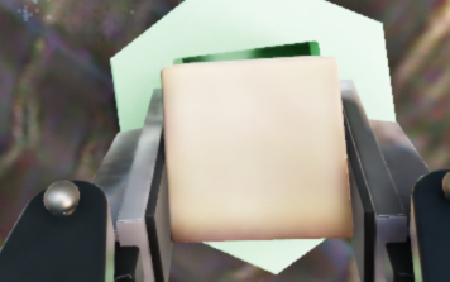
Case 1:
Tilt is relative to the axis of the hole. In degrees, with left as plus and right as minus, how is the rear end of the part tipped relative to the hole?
+2°
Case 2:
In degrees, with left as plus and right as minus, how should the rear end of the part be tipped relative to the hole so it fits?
-2°
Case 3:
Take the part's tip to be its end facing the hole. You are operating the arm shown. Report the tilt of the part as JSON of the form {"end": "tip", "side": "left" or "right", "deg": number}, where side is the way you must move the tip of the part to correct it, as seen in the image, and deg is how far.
{"end": "tip", "side": "left", "deg": 2}
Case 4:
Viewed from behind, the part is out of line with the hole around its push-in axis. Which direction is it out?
Clockwise
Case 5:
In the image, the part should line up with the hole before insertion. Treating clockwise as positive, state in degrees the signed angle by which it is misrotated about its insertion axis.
+4°
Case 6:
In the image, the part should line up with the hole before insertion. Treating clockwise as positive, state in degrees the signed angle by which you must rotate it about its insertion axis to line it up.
-4°
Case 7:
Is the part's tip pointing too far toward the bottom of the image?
Yes
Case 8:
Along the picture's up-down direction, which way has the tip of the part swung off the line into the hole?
Downward
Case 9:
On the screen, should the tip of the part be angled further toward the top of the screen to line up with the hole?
Yes
